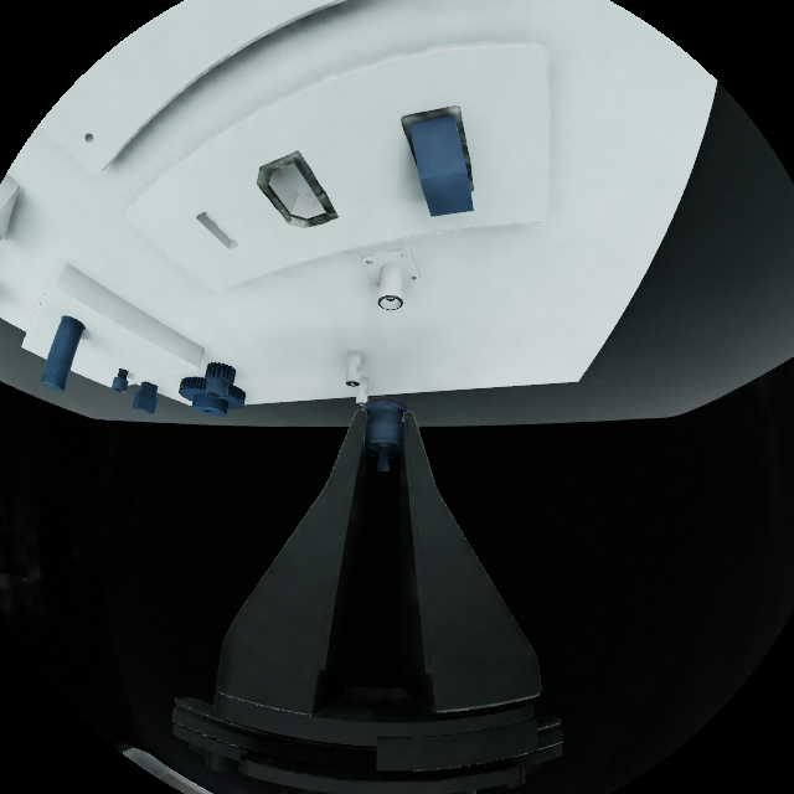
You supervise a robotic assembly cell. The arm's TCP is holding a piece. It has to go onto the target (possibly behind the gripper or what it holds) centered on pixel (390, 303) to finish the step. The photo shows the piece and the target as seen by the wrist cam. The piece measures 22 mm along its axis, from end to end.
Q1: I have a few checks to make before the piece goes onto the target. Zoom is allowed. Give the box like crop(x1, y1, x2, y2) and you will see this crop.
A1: crop(220, 260, 510, 550)
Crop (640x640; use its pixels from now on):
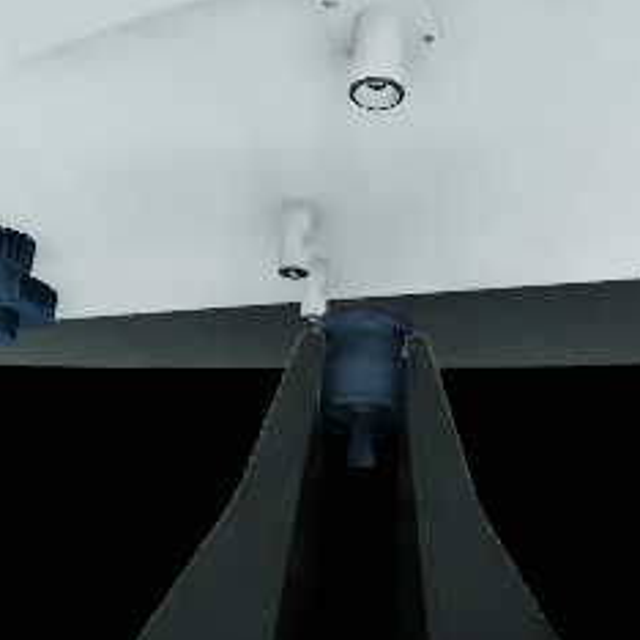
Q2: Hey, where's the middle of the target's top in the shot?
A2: x=376, y=96
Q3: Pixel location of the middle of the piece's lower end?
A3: x=365, y=326
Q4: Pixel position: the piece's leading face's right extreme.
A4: x=414, y=328
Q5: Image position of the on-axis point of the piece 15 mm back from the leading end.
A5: x=361, y=422
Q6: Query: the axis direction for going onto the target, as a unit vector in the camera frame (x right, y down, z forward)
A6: [0.03, -0.95, 0.30]
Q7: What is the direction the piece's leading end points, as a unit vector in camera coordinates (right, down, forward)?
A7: [0.01, -0.84, 0.55]
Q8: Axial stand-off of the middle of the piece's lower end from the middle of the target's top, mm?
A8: 32.9 mm
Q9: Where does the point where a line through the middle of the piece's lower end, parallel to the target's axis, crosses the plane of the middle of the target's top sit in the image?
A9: x=373, y=129
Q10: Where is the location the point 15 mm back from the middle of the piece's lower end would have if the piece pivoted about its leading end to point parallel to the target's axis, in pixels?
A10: x=361, y=430
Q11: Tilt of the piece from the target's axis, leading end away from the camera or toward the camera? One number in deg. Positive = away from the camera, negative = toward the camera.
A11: 16
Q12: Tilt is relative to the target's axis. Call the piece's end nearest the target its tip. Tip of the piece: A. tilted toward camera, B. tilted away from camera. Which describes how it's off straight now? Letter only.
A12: B
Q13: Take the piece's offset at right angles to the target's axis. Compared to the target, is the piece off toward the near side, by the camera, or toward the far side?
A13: Toward the far side, 9.7 mm.
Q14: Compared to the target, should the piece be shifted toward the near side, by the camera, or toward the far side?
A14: Toward the near side, 9.7 mm.
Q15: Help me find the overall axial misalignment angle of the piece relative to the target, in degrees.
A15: 16
